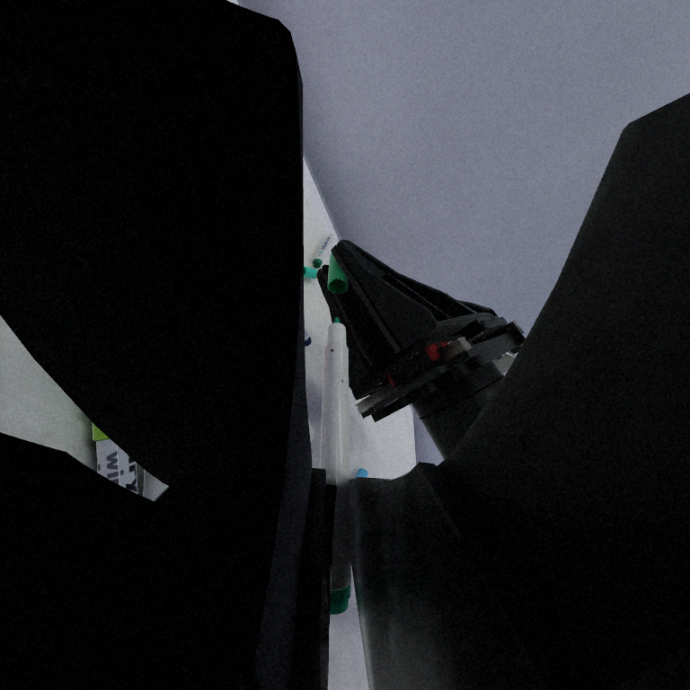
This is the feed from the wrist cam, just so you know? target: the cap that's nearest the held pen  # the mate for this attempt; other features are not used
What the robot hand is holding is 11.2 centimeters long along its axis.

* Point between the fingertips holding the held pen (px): (333, 474)
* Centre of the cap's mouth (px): (337, 286)
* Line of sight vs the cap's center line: 38°
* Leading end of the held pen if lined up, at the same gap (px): (337, 317)
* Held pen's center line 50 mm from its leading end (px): (335, 412)
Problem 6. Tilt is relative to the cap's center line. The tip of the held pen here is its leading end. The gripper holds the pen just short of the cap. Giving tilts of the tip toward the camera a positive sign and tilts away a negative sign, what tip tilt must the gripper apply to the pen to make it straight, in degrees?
-10°
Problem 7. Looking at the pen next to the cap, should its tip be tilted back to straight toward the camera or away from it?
Its tip should be tilted back away from the camera.
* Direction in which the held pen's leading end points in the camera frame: [0.00, -0.87, 0.49]
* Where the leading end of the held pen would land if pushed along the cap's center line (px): (337, 286)
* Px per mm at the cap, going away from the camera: 1.4
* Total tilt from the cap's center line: 10°
